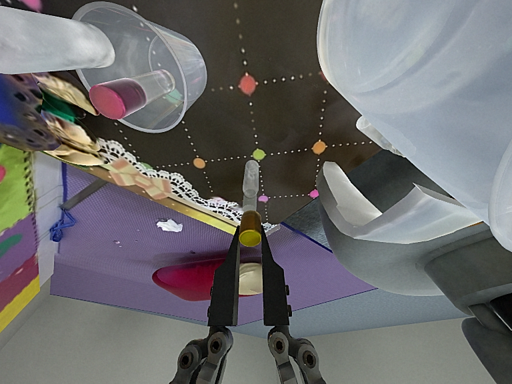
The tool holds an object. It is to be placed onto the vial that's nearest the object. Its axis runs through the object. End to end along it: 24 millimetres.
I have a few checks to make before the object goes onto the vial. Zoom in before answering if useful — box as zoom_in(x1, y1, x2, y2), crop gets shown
zoom_in(190, 170, 290, 270)
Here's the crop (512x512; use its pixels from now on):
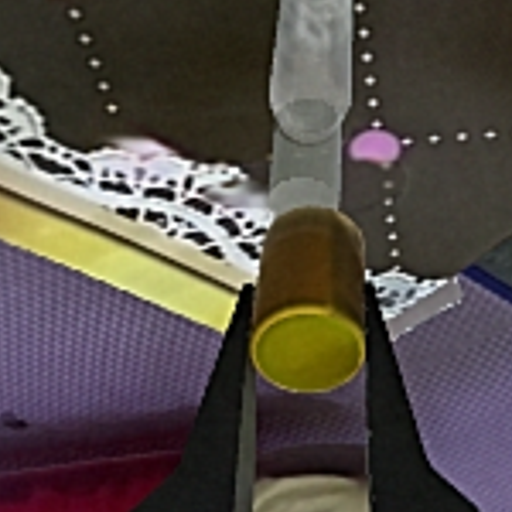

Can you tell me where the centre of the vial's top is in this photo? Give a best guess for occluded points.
(303, 202)

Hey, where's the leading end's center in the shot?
(313, 247)

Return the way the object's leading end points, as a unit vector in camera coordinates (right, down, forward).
[0.00, -0.49, 0.87]

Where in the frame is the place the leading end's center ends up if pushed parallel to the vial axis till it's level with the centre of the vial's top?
(315, 201)

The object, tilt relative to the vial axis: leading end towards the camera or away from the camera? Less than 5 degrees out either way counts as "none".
Away

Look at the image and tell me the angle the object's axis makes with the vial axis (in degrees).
11.7 degrees
